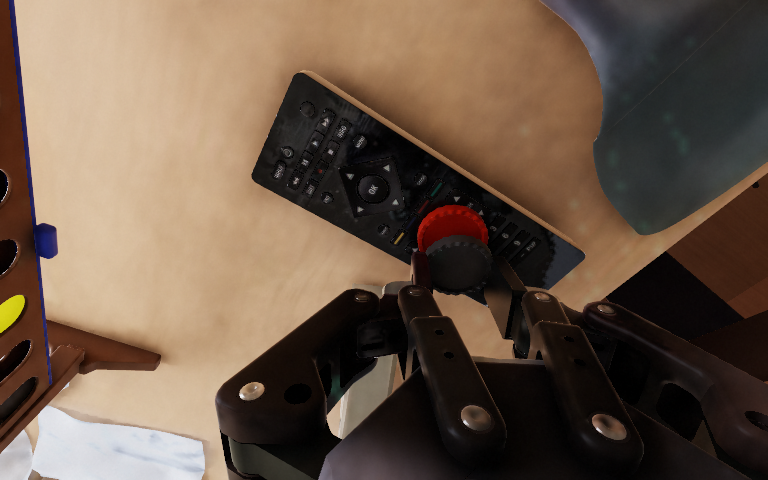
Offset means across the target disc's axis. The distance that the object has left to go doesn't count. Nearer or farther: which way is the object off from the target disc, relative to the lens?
Farther

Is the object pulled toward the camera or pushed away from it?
pushed

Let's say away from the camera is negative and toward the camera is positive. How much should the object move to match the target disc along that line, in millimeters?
+9.2 mm

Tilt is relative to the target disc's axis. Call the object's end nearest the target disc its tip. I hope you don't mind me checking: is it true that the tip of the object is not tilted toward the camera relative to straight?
No

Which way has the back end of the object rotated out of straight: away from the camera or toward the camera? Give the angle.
Away from the camera, 5°

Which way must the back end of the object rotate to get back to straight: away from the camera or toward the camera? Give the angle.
Toward the camera, 5°
